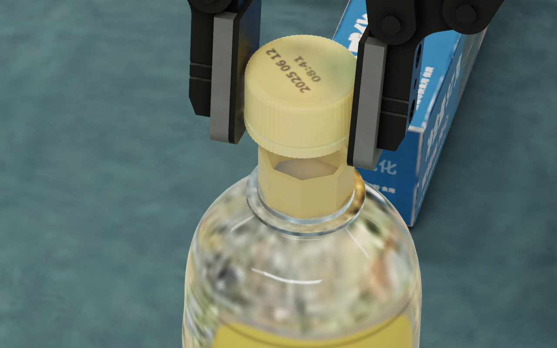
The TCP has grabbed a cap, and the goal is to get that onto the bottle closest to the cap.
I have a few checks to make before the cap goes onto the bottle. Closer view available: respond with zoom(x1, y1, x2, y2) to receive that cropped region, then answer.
zoom(170, 70, 350, 250)
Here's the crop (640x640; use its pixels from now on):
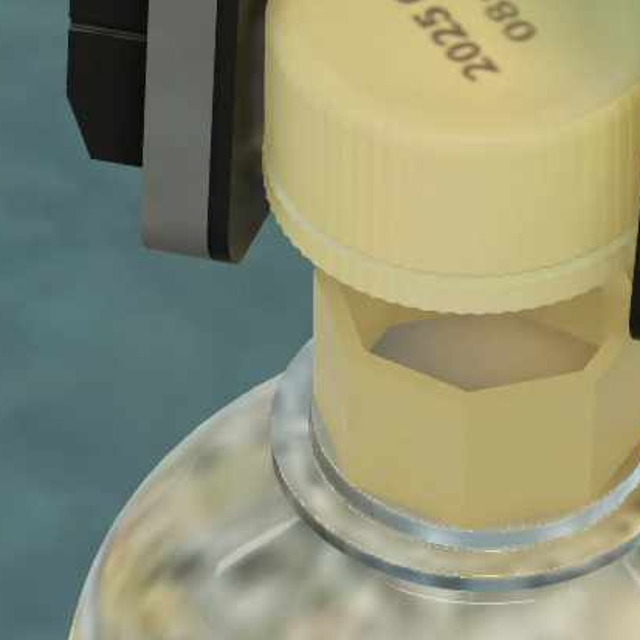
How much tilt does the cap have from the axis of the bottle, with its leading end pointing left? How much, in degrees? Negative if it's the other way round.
-1
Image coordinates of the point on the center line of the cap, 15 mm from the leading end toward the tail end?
[474, 18]
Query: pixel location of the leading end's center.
[473, 172]
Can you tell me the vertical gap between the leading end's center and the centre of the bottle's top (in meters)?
0.0095 m
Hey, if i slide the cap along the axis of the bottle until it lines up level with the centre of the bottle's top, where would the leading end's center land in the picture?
[470, 266]
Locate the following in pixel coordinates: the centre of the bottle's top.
[486, 286]
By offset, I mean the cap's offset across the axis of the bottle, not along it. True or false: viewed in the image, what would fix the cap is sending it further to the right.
True
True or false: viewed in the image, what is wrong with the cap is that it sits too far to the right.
False
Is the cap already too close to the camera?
No
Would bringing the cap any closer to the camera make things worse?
No
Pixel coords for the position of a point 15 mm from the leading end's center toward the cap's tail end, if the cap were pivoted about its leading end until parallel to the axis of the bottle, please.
[476, 18]
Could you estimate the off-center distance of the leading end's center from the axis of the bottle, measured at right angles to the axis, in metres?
0.0024 m
